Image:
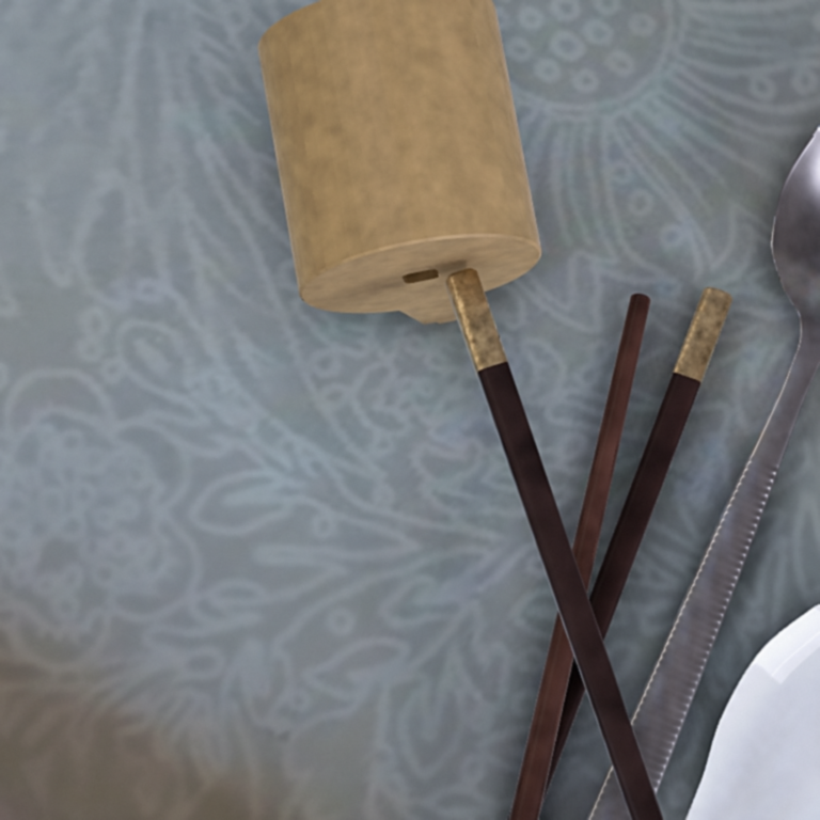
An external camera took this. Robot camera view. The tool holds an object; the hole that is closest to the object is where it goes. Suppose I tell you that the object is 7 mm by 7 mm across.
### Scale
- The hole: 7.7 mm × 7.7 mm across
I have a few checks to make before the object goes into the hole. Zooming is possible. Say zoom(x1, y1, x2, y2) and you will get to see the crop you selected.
zoom(330, 210, 530, 410)
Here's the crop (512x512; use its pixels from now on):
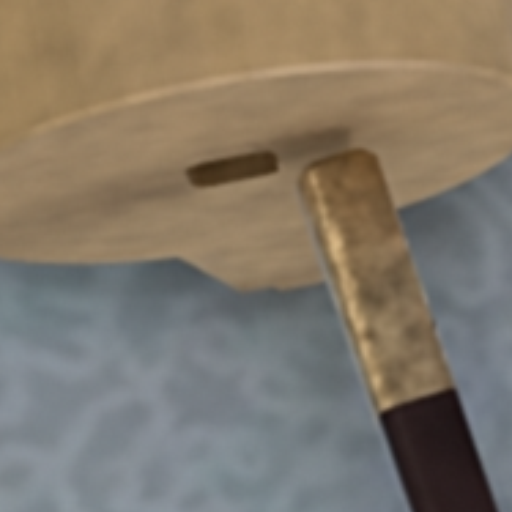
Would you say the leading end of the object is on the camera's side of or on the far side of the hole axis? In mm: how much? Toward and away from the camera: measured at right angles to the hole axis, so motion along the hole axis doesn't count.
Camera's side, 5.1 mm
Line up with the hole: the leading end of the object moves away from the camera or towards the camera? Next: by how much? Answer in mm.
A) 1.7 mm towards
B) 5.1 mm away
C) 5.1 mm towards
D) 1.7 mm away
B
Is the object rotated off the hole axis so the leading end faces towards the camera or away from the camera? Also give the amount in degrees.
Away, 1.2°
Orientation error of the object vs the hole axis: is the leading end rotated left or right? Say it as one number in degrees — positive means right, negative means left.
-8.3
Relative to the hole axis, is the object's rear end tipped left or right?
Right
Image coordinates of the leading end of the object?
(333, 164)
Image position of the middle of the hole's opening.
(233, 169)
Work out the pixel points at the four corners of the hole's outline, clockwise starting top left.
(181, 167), (272, 148), (284, 171), (194, 189)
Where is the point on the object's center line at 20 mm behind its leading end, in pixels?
(409, 386)
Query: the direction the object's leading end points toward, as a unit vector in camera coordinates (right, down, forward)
[-0.31, -0.92, 0.24]
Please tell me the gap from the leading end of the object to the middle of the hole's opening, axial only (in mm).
2.5 mm
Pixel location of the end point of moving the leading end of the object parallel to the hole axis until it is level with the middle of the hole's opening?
(327, 135)
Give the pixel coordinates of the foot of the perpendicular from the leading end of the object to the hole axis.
(238, 198)
